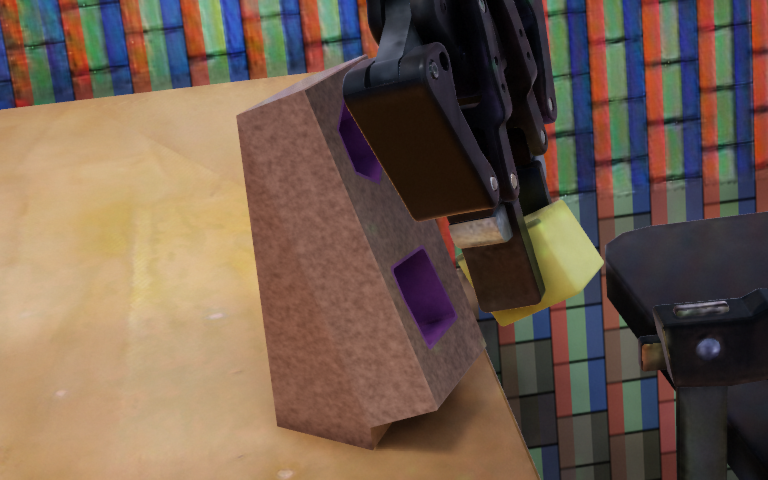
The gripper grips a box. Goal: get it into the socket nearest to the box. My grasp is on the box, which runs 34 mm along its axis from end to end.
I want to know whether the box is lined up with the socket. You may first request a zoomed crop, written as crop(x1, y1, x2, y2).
crop(370, 120, 680, 430)
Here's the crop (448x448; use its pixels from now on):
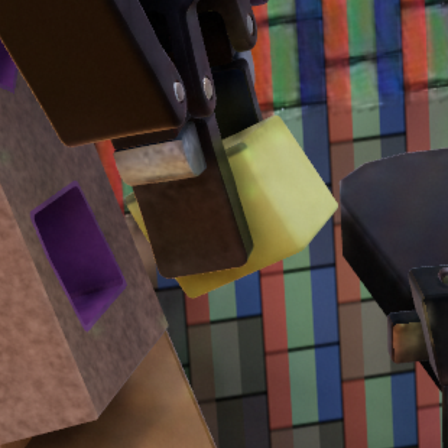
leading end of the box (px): [173, 230]
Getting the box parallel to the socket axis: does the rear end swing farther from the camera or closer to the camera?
farther
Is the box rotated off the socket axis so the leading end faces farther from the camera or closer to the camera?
farther
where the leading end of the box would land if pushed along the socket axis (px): [82, 257]
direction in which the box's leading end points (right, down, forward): [-0.79, 0.39, 0.48]
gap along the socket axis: 25.3 mm
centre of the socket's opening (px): [79, 250]
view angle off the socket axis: 65°
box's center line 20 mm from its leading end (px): [242, 198]
